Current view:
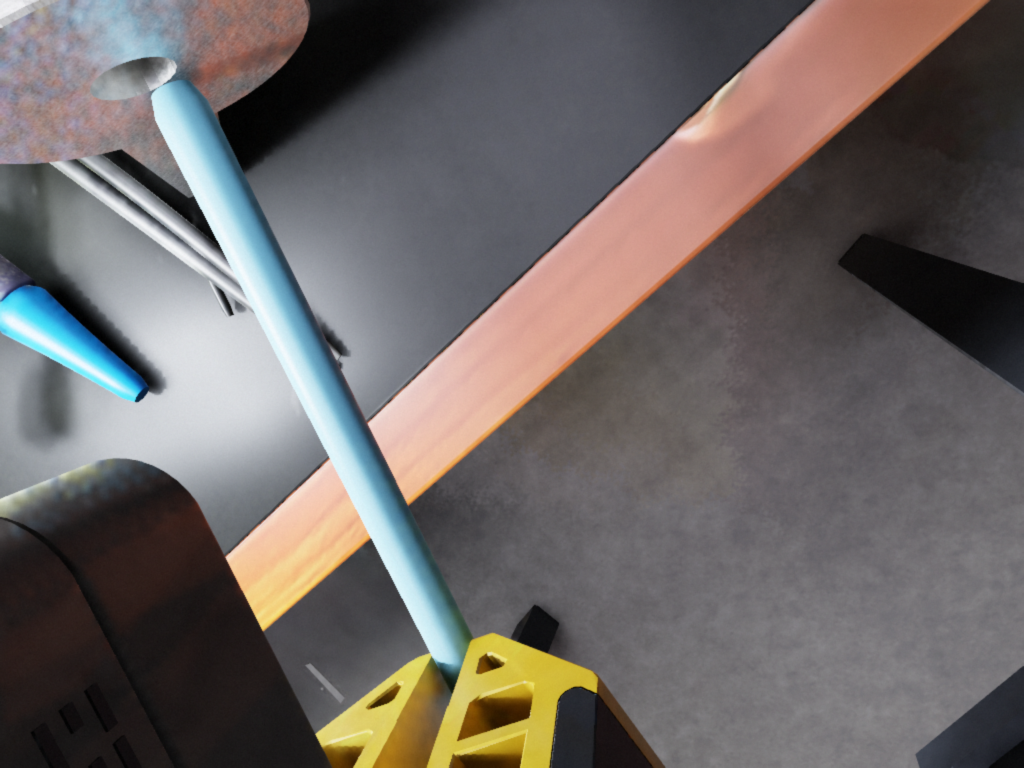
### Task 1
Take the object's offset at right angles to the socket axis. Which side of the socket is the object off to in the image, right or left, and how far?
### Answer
Right, 4.5 mm
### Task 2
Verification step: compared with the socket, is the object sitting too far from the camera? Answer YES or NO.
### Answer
YES
